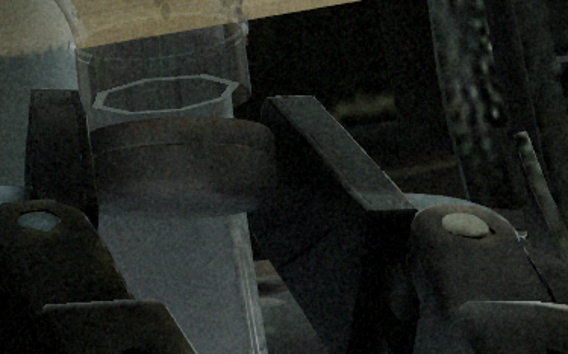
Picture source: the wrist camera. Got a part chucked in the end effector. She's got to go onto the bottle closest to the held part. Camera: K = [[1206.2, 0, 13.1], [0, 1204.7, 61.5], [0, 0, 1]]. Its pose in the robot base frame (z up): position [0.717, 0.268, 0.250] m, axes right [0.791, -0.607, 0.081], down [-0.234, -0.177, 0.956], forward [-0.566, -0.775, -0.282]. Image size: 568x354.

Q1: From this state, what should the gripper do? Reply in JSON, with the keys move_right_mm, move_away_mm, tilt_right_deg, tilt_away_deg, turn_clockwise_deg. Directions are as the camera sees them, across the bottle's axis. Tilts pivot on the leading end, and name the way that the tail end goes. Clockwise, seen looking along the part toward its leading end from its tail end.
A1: {"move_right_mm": -0.8, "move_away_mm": 2.3, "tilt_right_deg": 4, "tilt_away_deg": 0, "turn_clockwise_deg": 0}
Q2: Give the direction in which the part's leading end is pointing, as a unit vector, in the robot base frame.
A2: [0.06, -0.03, -1.00]
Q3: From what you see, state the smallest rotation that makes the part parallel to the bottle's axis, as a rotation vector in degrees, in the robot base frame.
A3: [2, 3, 0]
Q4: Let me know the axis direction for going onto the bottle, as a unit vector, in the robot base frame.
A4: [0.00, 0.00, -1.00]
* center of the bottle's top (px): (164, 95)
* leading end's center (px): (175, 137)
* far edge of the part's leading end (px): (177, 156)
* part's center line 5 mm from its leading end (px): (177, 173)
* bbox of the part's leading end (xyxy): [79, 115, 273, 157]
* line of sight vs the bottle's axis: 76°
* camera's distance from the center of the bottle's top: 17.1 cm
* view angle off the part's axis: 78°
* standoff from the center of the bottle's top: 6.7 mm
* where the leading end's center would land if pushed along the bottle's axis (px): (169, 91)
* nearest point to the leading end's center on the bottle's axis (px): (170, 141)
